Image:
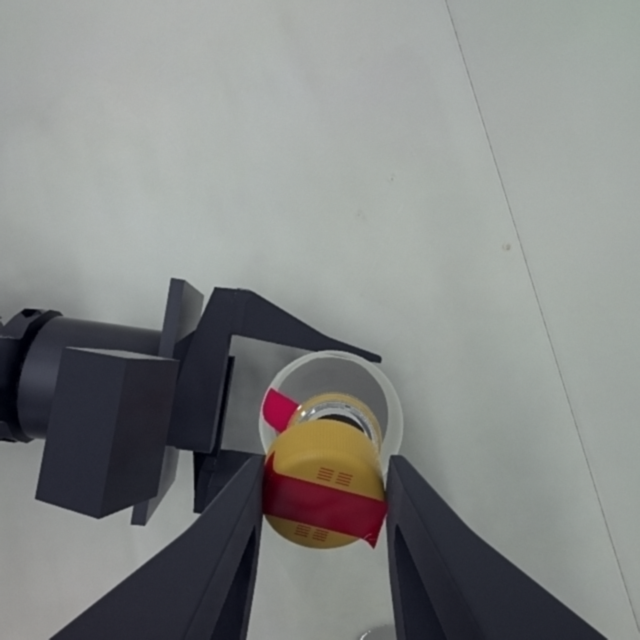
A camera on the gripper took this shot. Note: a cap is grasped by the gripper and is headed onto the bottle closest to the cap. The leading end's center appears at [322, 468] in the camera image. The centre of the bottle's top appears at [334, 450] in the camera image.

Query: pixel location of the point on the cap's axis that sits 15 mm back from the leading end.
[322, 512]
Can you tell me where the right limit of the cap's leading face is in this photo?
[380, 468]
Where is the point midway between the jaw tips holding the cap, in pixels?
[325, 477]
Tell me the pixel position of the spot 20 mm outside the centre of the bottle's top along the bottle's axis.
[335, 467]
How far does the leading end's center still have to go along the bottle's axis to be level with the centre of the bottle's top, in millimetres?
Unclear when looking along the axis: roughly 8 to 24 mm. A look from the side would settle it.
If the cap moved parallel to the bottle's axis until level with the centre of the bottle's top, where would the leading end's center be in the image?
[323, 451]
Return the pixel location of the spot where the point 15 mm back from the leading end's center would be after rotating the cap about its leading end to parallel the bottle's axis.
[322, 484]
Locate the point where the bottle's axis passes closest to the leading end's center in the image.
[335, 467]
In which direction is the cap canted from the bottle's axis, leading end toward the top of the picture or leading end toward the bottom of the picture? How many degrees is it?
up, 26°
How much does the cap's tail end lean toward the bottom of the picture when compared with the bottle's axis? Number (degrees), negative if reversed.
26
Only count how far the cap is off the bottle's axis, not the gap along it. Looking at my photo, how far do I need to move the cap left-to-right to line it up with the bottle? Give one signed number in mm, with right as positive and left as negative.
+3.3 mm
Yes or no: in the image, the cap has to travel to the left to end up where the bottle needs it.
No
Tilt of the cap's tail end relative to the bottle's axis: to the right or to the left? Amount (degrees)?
0°
